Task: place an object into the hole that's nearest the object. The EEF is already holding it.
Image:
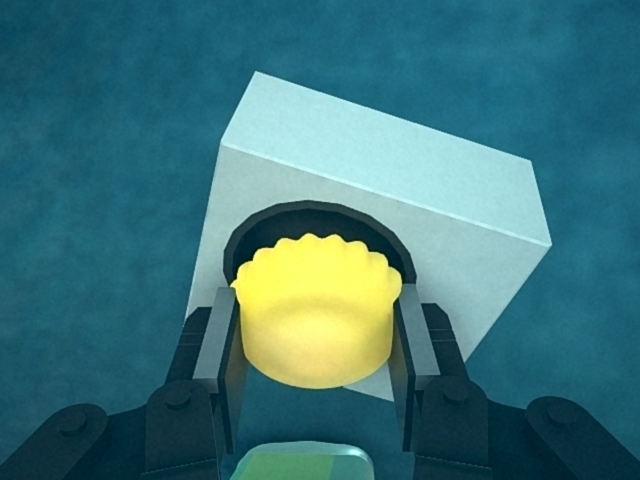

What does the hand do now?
Tilt the object's rear end 7 degrees to the left, pivoting on its leading end. Shift the object 0.6 mm to the left and 1.9 mm nearer to the camera. Then slide it straight in.
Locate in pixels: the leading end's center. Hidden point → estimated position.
(317, 293)
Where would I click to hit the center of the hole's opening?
(318, 278)
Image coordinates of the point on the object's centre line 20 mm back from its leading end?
(317, 351)
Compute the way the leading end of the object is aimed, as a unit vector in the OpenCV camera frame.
[0.00, -0.64, 0.76]
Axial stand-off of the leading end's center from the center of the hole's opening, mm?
3.5 mm
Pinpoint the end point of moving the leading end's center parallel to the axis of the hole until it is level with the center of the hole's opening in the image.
(319, 284)
